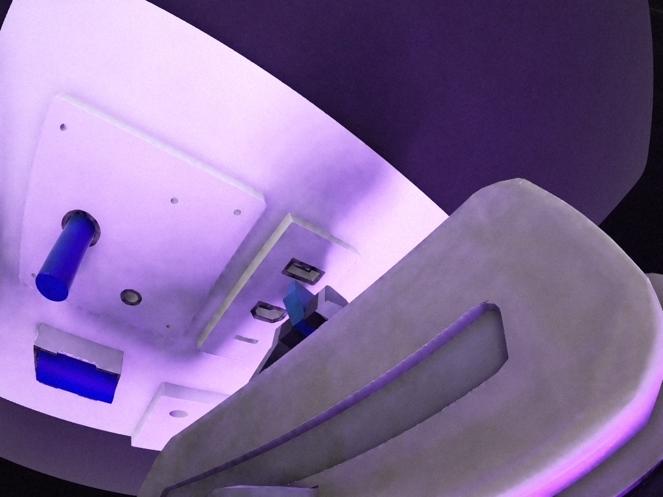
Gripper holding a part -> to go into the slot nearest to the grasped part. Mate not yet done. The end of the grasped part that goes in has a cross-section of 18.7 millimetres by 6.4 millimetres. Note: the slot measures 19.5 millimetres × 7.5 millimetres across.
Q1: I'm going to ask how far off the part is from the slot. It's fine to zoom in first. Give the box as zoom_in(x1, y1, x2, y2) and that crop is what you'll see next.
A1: zoom_in(230, 230, 360, 360)
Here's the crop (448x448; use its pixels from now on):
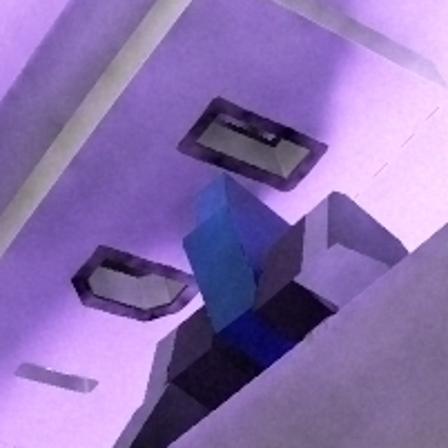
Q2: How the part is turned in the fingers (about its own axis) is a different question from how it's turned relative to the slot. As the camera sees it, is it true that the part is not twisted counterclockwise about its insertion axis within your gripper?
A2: Yes
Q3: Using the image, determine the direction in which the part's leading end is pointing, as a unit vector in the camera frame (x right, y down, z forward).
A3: [-0.13, -0.48, 0.87]
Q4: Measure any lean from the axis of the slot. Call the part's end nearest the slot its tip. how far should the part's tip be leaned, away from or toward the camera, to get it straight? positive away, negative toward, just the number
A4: -11°
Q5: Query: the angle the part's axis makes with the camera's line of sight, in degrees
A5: 37°
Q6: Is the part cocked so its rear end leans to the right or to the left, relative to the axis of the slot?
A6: Left
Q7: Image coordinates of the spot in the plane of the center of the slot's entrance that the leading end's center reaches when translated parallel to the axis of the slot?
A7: [234, 164]
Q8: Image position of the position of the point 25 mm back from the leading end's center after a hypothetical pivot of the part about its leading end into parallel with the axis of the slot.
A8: [293, 340]
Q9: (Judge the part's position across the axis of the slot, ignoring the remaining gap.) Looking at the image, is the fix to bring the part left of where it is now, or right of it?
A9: The fix is to bring it right.
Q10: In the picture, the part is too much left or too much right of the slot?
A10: Too much left
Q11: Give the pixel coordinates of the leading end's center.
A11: [252, 217]
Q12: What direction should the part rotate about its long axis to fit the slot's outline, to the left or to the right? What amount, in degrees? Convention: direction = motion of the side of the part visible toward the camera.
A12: Left, 11°
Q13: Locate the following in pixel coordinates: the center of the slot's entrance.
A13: [254, 148]
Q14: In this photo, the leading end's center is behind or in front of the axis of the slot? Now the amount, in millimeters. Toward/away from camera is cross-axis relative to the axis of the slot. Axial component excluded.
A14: Behind, 2.1 mm
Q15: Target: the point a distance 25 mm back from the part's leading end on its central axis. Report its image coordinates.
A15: [262, 325]
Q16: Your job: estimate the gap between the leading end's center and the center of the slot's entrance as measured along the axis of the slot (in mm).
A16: 12.4 mm
